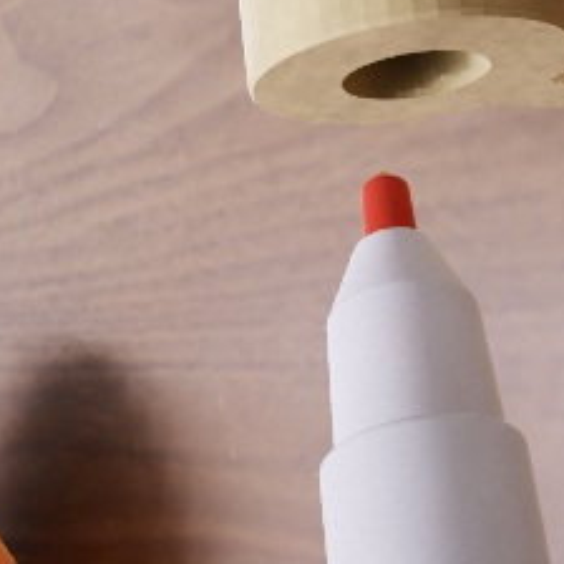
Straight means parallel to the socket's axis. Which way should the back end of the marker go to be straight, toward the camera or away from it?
Away from the camera, by 19.8°.
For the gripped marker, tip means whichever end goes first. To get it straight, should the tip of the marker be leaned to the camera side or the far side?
Lean it 19.8° to the camera side.
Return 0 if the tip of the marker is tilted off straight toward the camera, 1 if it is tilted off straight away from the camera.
1
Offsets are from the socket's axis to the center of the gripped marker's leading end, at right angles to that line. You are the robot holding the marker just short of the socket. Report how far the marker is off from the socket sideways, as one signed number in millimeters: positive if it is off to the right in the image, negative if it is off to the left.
-4.4 mm
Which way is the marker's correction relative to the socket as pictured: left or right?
Right
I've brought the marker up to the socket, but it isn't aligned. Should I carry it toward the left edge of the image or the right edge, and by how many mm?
The right edge, 4.4 mm
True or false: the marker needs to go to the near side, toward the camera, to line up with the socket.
False
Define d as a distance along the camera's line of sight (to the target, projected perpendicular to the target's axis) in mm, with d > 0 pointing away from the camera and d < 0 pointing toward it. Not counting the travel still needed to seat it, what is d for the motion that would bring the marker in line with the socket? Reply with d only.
3.7
